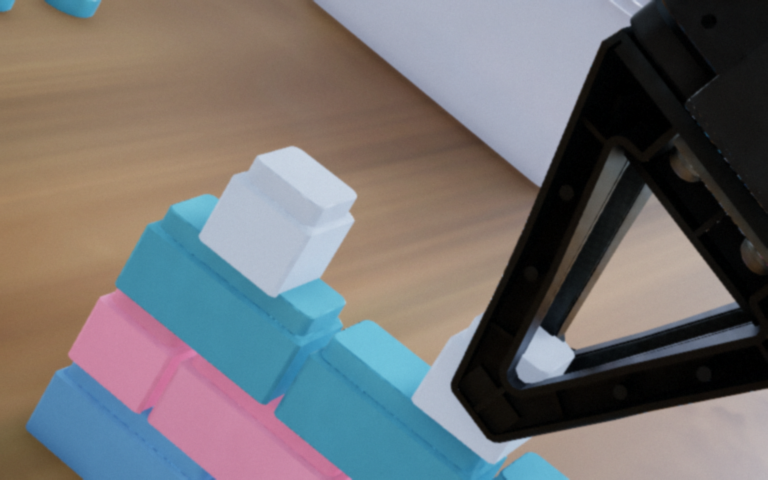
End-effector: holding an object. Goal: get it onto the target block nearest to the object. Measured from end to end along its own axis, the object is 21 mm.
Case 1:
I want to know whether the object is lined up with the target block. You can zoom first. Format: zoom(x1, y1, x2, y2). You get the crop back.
zoom(260, 60, 680, 480)
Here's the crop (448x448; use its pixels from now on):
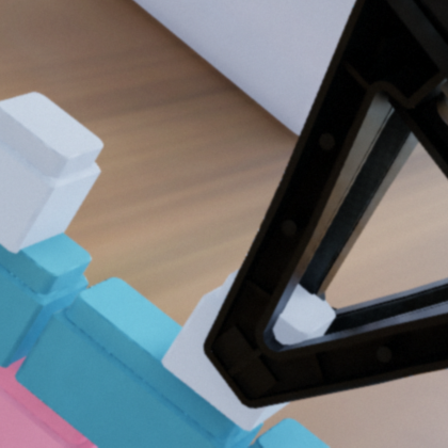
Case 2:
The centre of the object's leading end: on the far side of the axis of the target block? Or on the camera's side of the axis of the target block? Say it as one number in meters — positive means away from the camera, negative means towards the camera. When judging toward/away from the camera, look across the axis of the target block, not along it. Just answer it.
-0.0051
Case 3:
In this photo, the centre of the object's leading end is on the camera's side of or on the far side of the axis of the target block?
camera's side
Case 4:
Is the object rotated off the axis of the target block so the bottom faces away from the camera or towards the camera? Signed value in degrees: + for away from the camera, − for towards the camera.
0.5
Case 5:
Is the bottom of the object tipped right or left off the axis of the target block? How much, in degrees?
0.0°
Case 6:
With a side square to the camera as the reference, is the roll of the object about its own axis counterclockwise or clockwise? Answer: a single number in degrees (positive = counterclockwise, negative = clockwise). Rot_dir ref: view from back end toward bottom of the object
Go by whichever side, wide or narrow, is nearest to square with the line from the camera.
-10.6
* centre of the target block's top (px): (174, 345)
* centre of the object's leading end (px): (225, 383)
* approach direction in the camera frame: [-0.48, 0.79, 0.39]
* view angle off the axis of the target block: 64.6°
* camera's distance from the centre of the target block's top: 41.8 cm
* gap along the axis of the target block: 0.0018 m
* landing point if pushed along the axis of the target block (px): (220, 391)
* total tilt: 0.5°
